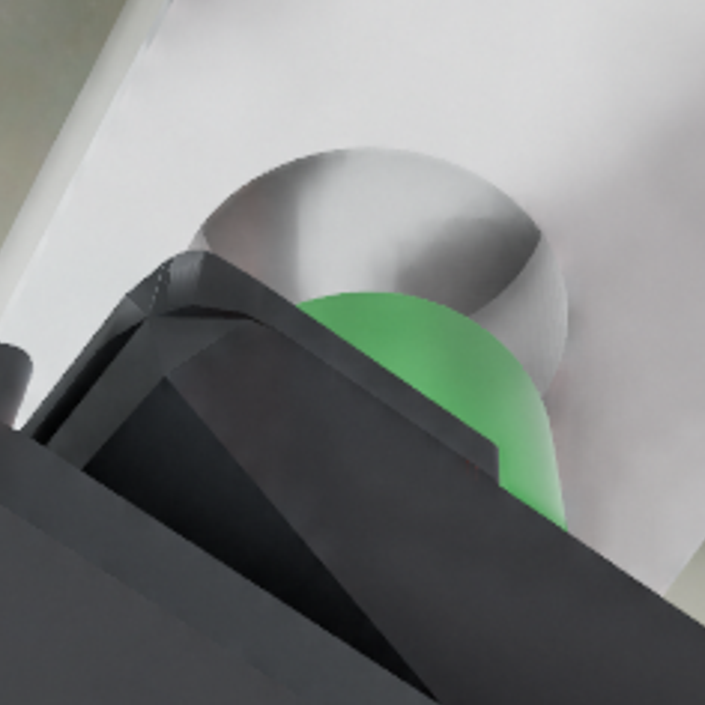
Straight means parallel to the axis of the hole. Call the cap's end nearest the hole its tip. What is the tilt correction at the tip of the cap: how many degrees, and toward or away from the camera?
10° toward the camera

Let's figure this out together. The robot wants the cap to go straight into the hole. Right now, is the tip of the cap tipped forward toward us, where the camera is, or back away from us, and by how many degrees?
Back away from us, 10 degrees.

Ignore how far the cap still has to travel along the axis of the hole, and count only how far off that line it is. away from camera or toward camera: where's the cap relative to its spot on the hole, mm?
away from camera, 10 mm

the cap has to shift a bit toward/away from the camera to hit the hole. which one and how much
toward, 10 mm

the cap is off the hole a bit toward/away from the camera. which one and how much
away, 10 mm
